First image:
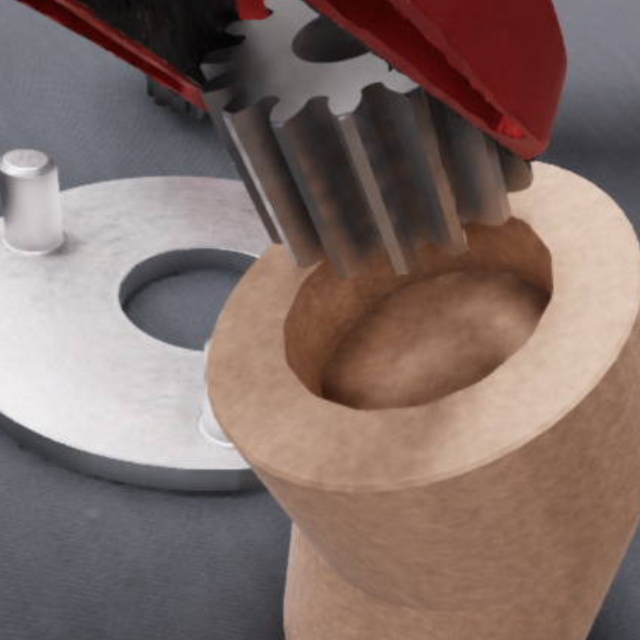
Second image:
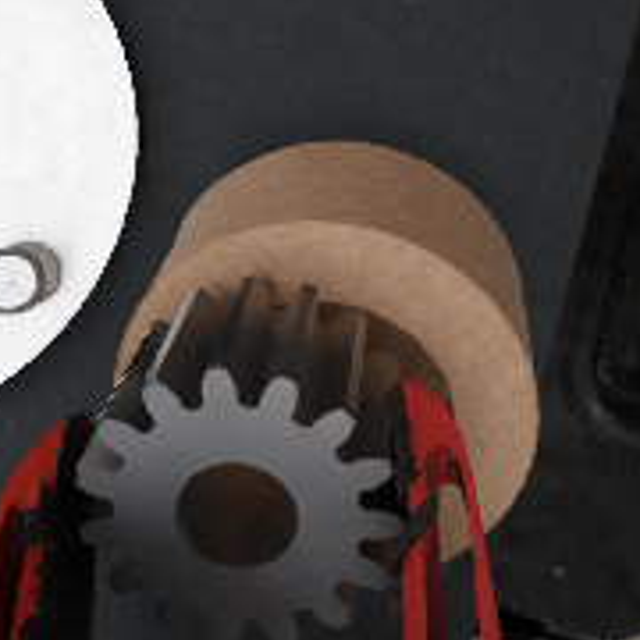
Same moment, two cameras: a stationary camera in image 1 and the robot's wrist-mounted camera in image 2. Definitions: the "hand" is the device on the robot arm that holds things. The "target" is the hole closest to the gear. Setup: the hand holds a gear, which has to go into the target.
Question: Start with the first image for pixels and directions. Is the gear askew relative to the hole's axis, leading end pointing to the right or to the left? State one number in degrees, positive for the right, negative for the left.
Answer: -3

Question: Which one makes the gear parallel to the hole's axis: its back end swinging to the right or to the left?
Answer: Left

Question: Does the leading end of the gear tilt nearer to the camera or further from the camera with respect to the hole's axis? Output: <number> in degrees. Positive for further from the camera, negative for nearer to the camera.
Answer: -1

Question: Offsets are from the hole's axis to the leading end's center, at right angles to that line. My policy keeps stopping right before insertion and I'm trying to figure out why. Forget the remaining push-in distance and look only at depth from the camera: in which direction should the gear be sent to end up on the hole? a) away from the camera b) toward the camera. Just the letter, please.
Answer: b
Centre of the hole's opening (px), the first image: [415, 298]
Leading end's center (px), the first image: [400, 187]
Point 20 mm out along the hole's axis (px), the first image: [369, 198]
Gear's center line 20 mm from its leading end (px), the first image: [360, 69]
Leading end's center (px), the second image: [267, 403]
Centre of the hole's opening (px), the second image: [321, 417]
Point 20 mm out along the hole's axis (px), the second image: [305, 502]
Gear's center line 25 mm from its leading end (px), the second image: [237, 513]
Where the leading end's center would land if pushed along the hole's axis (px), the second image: [279, 359]
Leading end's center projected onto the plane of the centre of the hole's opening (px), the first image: [424, 244]
